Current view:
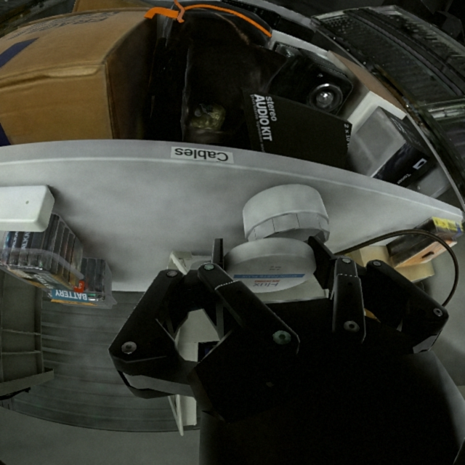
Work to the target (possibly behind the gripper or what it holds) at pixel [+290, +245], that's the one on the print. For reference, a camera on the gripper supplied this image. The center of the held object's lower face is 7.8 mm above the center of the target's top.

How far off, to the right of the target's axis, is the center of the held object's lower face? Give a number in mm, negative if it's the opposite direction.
-17.7

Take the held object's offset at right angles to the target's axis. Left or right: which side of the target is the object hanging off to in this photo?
left

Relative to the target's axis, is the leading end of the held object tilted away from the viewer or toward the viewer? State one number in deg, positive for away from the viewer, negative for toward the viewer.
+9.2

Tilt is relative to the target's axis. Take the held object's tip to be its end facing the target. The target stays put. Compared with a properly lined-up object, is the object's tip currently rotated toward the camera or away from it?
The tip is rotated 9.2° away from the camera.

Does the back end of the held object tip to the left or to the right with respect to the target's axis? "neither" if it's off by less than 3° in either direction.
neither
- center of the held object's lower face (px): (267, 260)
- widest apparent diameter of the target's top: 81 px
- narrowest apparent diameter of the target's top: 27 px
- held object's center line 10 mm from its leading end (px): (269, 274)
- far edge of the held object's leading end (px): (272, 277)
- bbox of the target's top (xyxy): [250, 226, 329, 258]
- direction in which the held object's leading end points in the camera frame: [-0.04, -0.83, 0.55]
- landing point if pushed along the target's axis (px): (266, 250)
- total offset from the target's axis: 17.8 mm
